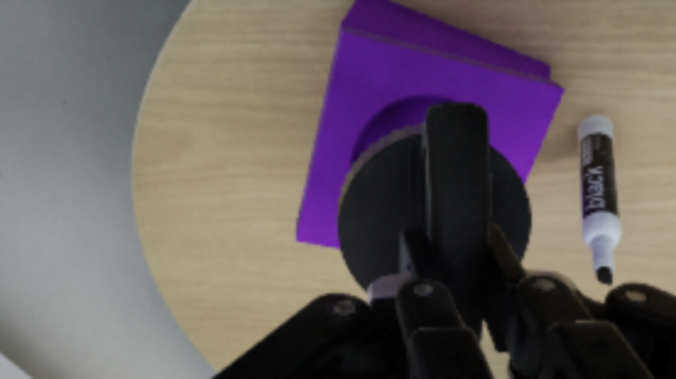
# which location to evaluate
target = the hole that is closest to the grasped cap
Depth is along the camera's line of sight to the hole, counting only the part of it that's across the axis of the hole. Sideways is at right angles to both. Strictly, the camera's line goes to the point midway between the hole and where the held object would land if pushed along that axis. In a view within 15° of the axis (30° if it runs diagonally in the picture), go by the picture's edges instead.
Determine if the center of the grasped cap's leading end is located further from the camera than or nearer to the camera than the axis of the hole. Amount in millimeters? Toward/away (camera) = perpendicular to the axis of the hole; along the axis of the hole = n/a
Nearer, 14.5 mm
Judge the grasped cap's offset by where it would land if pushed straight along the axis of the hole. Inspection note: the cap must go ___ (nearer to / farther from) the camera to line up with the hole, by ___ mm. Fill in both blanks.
Farther from, 14.5 mm
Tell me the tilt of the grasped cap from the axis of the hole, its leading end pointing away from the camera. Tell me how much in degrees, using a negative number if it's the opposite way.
+12
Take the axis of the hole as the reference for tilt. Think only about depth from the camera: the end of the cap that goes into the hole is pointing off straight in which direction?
Away from the camera
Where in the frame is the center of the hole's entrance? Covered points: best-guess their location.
(421, 164)
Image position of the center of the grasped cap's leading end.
(427, 213)
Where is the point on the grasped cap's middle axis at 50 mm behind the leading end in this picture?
(450, 259)
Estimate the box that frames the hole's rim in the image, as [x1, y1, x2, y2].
[350, 94, 490, 226]
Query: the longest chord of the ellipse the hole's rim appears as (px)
142 px
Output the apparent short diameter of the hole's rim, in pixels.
128 px
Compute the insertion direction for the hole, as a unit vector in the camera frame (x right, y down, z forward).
[-0.11, -0.50, 0.86]
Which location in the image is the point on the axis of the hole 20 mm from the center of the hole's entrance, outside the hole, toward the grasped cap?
(429, 180)
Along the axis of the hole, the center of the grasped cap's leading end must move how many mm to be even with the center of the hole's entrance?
Can't tell exactly at this size: probably 59 to 89 mm. A closer look would settle it.
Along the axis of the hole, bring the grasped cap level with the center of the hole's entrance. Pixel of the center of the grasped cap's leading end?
(399, 145)
